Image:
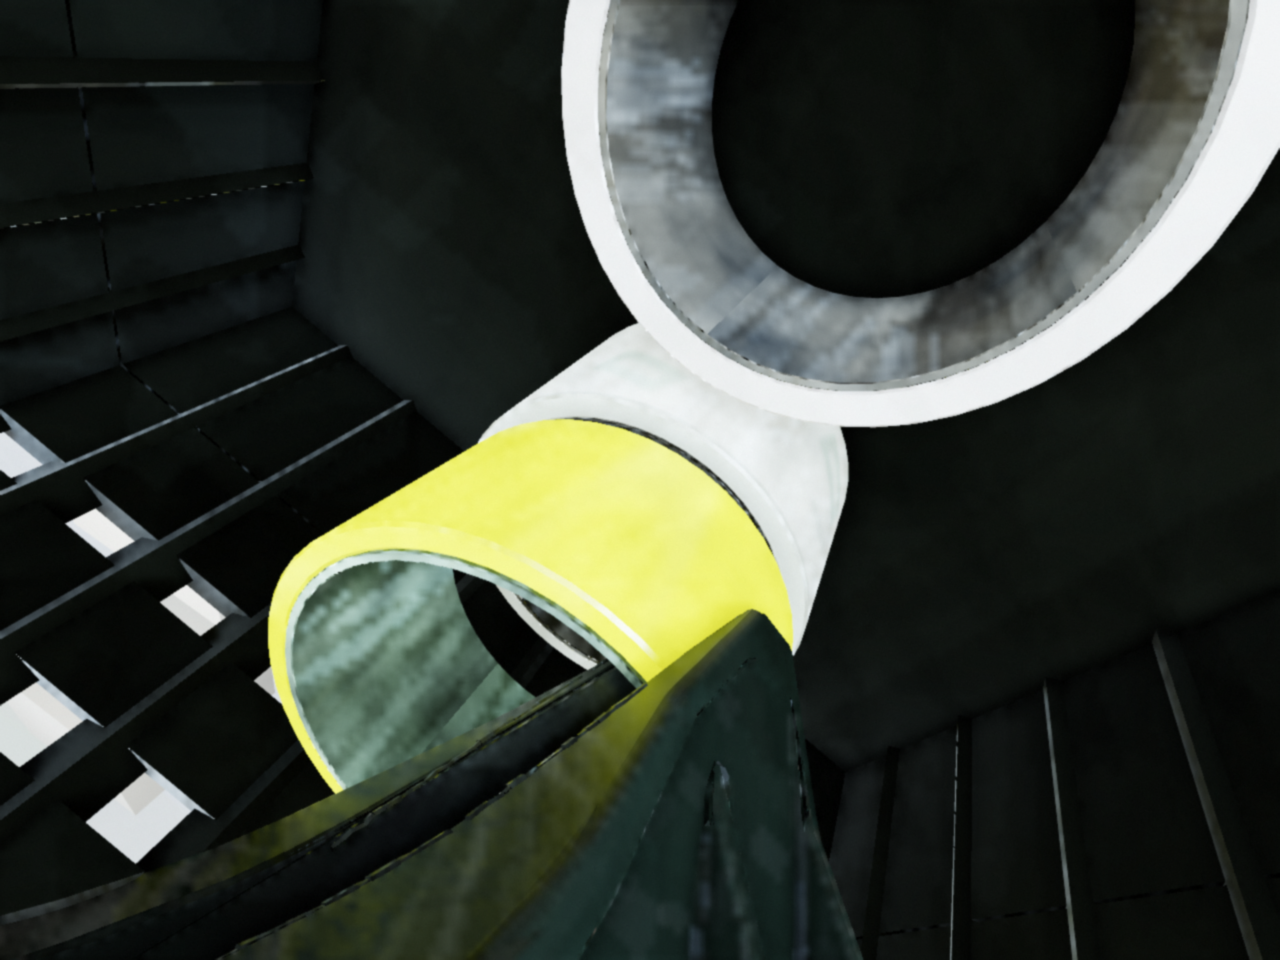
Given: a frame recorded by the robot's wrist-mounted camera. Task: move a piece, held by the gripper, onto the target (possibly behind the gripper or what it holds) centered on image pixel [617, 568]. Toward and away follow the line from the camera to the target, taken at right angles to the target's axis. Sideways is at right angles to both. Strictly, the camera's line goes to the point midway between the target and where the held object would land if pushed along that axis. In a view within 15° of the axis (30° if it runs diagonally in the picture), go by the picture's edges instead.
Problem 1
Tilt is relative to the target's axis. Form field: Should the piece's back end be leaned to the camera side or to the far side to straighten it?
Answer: The back end should be leaned 9° to the far side.
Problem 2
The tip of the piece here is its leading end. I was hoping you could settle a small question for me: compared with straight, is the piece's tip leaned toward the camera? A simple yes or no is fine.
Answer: No
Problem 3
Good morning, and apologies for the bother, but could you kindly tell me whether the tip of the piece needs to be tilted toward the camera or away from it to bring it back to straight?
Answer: Toward
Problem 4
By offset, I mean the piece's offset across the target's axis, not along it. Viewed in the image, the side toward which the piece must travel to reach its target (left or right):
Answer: Left
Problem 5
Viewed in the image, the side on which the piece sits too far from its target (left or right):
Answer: Right
